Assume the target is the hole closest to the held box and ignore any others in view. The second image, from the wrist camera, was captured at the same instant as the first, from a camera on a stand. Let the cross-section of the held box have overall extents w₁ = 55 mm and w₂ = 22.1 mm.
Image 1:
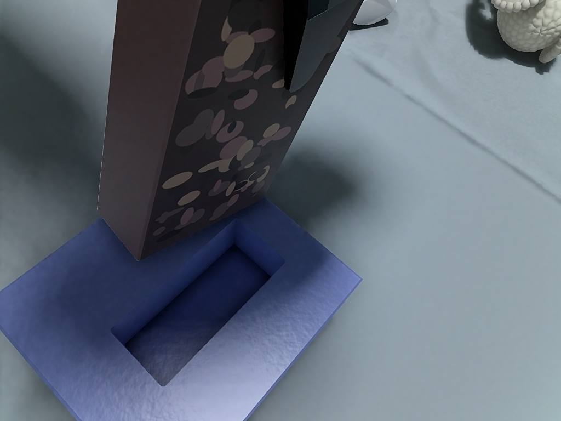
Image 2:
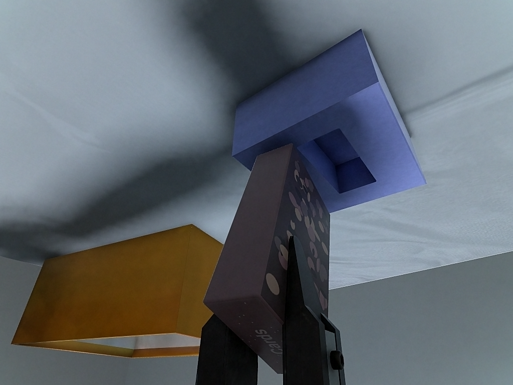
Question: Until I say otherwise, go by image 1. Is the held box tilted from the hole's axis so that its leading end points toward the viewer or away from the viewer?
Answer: Toward
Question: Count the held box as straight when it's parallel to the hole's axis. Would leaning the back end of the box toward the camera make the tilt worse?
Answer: No
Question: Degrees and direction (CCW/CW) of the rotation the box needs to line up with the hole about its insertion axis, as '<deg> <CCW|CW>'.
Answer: 6 CCW
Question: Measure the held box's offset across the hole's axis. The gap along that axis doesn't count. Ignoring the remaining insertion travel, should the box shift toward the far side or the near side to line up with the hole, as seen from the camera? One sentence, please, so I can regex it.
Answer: It should shift toward the near side.
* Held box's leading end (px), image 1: (188, 204)
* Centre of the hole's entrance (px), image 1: (203, 293)
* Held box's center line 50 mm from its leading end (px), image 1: (229, 80)
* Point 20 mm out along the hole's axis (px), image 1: (202, 273)
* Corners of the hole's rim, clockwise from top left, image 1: (108, 330), (236, 217), (286, 261), (163, 388)
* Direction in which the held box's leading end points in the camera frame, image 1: [-0.36, 0.64, 0.68]
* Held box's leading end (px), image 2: (295, 186)
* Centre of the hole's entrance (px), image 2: (339, 165)
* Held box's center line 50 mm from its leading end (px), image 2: (283, 254)
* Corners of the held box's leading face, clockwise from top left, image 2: (256, 155), (292, 141), (330, 215), (297, 222)
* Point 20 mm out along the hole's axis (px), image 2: (344, 193)
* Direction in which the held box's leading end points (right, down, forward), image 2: [0.20, -0.63, 0.75]
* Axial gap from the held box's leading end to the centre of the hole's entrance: 14.9 mm
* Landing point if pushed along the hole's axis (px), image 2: (294, 166)
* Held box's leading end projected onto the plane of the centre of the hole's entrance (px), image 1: (191, 224)
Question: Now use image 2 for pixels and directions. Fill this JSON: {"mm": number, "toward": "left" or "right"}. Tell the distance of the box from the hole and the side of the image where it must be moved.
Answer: {"mm": 26.8, "toward": "right"}
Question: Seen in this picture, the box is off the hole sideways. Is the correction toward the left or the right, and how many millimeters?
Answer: Toward the right, 26.8 mm
